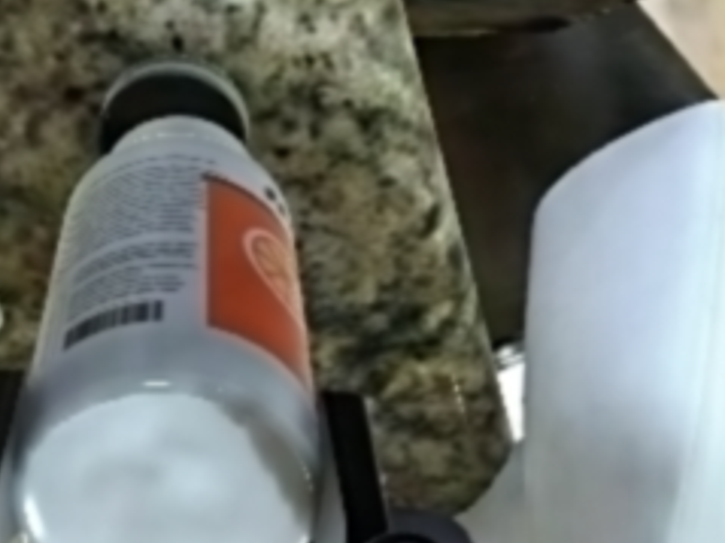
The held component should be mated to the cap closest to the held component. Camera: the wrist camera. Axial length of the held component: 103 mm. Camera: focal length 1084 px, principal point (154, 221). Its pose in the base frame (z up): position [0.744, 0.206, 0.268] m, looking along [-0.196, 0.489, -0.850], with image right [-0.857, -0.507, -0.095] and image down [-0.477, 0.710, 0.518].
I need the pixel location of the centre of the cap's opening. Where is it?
(171, 143)
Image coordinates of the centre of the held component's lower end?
(179, 186)
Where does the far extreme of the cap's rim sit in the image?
(161, 204)
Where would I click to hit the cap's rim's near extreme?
(181, 79)
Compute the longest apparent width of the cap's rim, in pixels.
142 px
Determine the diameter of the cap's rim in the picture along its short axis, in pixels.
125 px
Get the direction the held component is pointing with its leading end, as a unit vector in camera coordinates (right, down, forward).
[0.04, -0.51, 0.86]
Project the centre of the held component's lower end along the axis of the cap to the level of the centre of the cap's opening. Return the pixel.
(187, 132)
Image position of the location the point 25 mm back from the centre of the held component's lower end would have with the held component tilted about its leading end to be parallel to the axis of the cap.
(170, 242)
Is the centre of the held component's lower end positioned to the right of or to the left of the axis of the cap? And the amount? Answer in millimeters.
Right, 3.7 mm
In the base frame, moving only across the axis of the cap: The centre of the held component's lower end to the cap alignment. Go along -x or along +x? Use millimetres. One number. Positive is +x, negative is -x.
1.8
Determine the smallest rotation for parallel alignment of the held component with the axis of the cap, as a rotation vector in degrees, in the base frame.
[-2, 3, 0]
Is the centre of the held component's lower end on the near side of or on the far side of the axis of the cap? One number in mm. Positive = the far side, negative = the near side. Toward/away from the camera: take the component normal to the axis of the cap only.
-4.0
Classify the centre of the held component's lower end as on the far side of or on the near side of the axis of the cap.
Near side
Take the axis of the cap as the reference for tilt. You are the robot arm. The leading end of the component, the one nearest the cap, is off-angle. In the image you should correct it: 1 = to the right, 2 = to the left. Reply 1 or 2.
1
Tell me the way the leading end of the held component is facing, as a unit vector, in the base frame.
[0.04, 0.03, -1.00]
